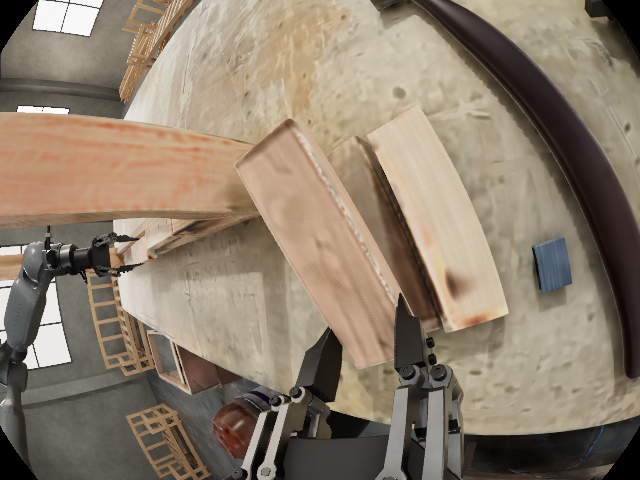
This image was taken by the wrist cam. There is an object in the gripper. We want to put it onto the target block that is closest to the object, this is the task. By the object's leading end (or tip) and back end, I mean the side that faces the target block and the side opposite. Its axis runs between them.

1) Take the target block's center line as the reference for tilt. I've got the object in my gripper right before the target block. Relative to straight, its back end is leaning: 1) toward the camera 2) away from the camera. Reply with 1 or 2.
1
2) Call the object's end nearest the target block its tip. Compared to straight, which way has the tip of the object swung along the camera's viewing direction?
Away from the camera
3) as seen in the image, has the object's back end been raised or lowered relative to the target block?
it's been lowered.
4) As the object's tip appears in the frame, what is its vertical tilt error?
Tip tilted up
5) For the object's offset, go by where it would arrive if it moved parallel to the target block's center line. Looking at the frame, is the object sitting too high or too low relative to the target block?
Too low
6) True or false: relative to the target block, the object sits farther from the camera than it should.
True
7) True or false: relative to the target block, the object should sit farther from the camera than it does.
False
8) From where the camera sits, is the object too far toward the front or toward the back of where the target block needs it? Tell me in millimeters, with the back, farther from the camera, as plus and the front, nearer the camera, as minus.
+7.0 mm
